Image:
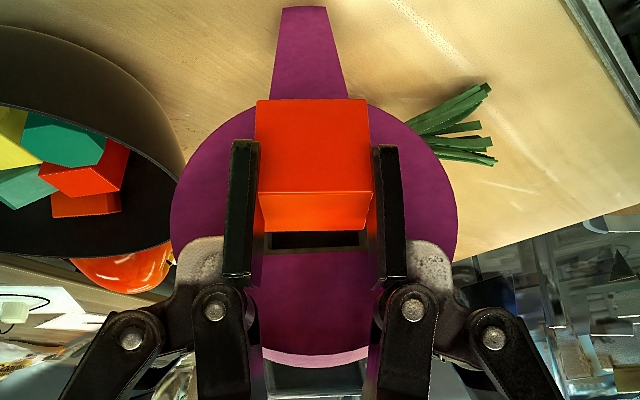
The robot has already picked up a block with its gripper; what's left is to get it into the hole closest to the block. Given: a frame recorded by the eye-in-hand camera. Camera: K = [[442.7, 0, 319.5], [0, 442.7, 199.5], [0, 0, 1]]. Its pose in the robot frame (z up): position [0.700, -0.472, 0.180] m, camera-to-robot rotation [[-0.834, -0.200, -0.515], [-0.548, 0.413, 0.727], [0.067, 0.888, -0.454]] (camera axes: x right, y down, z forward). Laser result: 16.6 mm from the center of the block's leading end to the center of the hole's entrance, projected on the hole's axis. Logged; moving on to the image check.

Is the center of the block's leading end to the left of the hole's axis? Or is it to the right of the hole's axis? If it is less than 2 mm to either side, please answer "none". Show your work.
Leading end at (312, 187), hole at (314, 205)
Gap along the axis ≈ 16.6 mm
Pushed straight in, it lands at (312, 209)
Its miss has a component of 1.6 px to the left
Scale that way ≈ 2.72 px/mm
Offset = 1.6 / 2.72 = 0.6 mm
=> none
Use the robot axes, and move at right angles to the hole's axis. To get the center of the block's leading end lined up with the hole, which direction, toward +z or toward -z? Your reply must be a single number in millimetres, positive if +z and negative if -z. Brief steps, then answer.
Move to the right ≈ 0.6 mm, along [-0.84, -0.54, 0.05]
Move further from the camera ≈ 1.9 mm, along [-0.04, -0.03, -1.00]
z: 0.6 × 0.05 + 1.9 × -1.0 = -1.9 mm
=> -1.9
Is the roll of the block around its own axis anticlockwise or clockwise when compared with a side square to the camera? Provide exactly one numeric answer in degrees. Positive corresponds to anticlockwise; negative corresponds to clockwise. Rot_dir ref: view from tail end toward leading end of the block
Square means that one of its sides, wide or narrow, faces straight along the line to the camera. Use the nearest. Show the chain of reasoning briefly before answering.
Across its leading end, its midline runs from (263, 188) to (361, 187)
Square to the camera, that would run from (263, 187) to (361, 188)
So it's rolled about 1° anticlockwise
=> 1
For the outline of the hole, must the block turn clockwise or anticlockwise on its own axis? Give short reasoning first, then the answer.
Across its leading end, its midline runs from (263, 188) to (361, 187)
Matched to the hole, that would run from (263, 189) to (361, 186)
So it's rolled about 2° clockwise
=> anticlockwise
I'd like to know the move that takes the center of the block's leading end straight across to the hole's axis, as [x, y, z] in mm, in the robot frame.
[-0.6, -0.4, -1.8]
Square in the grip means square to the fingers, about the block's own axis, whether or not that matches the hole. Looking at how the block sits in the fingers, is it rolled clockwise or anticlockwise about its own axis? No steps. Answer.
anticlockwise
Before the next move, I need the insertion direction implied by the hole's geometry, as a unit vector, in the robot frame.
[-0.54, 0.84, 0.00]
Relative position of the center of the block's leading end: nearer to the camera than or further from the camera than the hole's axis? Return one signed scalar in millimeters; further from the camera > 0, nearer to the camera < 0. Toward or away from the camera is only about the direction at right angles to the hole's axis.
-1.9
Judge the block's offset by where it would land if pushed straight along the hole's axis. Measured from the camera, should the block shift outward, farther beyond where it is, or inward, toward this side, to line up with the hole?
Outward
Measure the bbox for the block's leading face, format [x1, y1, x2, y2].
[262, 147, 364, 232]
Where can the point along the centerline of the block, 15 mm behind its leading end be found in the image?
(312, 165)
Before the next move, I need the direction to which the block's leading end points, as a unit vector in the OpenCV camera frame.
[-0.02, 0.44, 0.90]
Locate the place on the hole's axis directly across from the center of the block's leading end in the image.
(314, 183)
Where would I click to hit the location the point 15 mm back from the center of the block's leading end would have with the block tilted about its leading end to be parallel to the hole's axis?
(312, 164)
